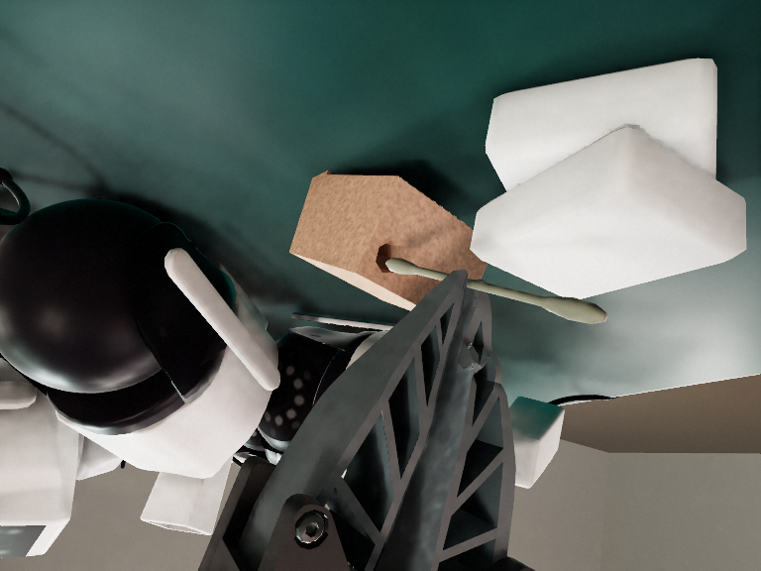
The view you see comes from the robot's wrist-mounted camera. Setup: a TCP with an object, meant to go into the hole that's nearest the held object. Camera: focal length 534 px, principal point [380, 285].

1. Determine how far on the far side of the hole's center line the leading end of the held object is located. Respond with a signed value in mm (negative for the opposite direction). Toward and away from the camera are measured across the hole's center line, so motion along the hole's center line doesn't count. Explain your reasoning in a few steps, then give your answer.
Leading end at [388, 263], hole at [389, 257]
Gap along the axis ≈ 8.4 mm
Pushed straight in, it lands at [373, 259]
Its miss has a component of 15.4 px closer to the camera
Scale that way ≈ 2.68 px/mm
Offset = 15.4 / 2.68 = 5.7 mm
=> -5.7
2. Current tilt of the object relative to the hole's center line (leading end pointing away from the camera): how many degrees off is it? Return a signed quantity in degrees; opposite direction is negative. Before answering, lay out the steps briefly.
If it were straight, the object would be seen about 35° from end-on
It's seen about 35° from end-on
Its rear end leans 35 - 35 = 0°
=> 0
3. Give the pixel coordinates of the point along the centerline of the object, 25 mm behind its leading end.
[443, 277]
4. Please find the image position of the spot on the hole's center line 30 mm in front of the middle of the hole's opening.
[452, 272]
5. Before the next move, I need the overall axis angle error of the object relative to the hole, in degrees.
0
